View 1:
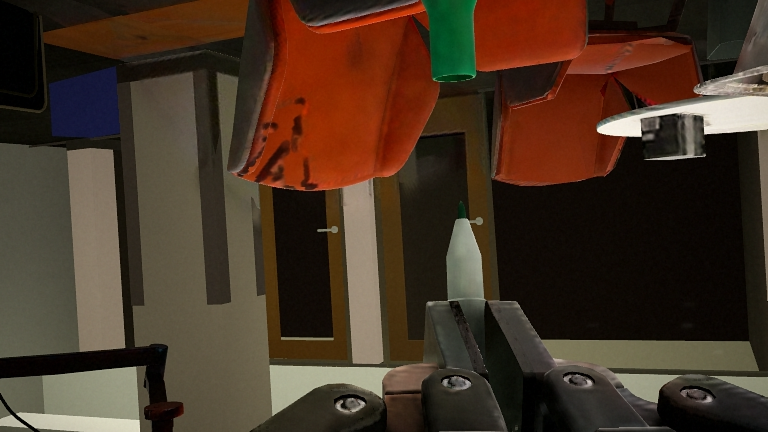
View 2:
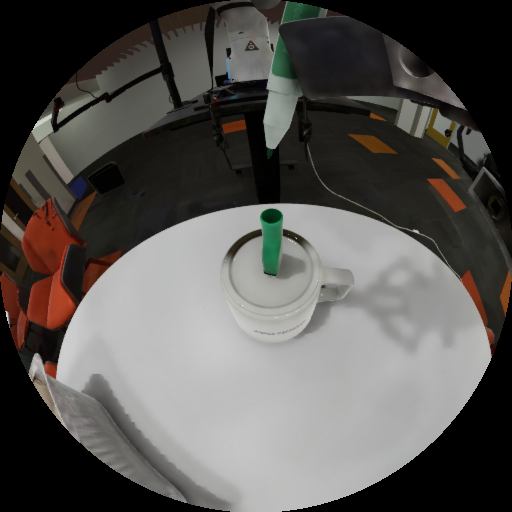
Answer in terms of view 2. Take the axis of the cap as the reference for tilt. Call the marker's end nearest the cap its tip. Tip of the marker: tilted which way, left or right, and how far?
15° to the left

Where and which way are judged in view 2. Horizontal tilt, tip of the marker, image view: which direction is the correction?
Right
